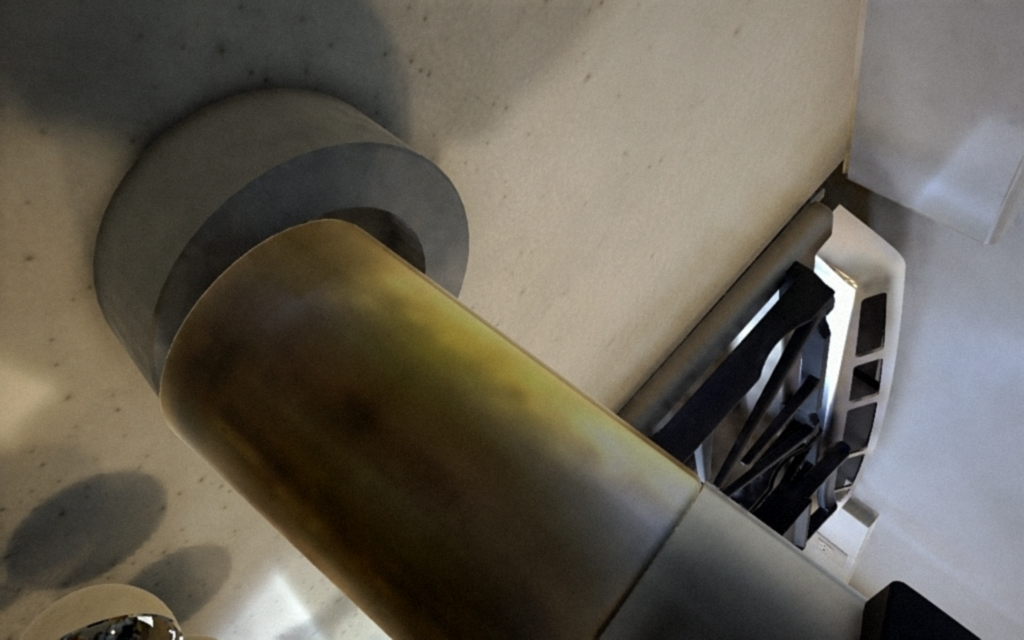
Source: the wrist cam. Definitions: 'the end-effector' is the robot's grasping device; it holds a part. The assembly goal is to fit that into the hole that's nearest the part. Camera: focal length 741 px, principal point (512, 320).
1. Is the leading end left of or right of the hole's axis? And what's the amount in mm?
Left, 12.8 mm
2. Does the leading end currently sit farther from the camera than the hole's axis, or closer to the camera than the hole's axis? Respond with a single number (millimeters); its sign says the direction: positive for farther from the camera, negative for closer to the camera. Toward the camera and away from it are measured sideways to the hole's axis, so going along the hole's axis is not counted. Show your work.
Leading end at (276, 330), hole at (333, 309)
Gap along the axis ≈ 15.2 mm
Pushed straight in, it lands at (243, 294)
Its miss has a component of 71.0 px closer to the camera
Scale that way ≈ 2.99 px/mm
Offset = 71.0 / 2.99 = 23.7 mm
Answer: -23.7
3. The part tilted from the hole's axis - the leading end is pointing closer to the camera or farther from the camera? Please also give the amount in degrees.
Closer, 13 deg
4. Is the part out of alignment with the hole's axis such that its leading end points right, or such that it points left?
Left
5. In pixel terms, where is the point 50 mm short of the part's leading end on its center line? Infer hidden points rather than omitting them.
(449, 474)
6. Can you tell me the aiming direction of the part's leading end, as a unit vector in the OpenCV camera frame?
[-0.77, -0.56, 0.30]
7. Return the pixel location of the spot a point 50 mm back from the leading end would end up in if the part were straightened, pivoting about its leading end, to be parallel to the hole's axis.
(412, 481)
